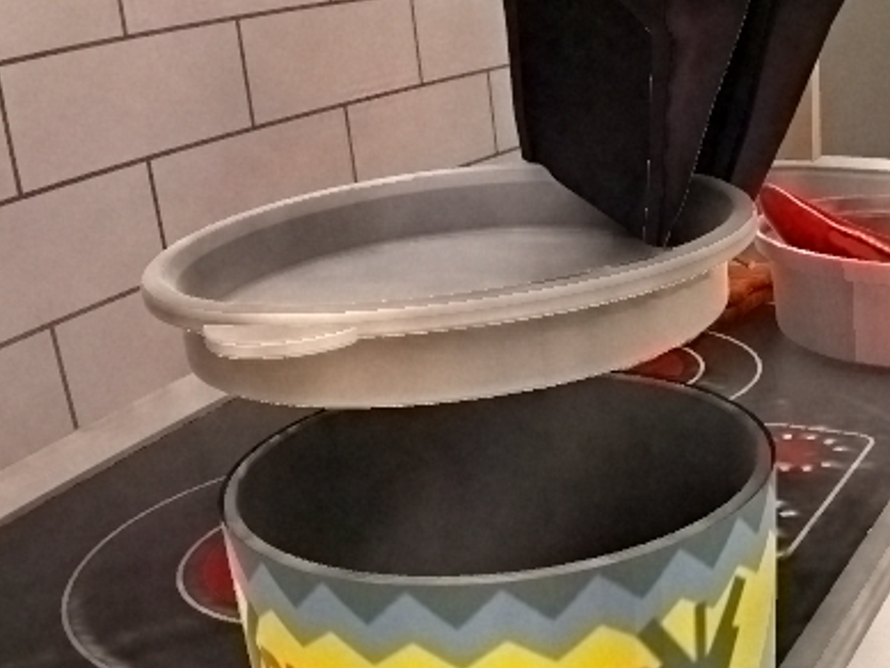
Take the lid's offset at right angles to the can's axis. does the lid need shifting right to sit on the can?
yes

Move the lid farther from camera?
Yes

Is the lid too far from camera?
No
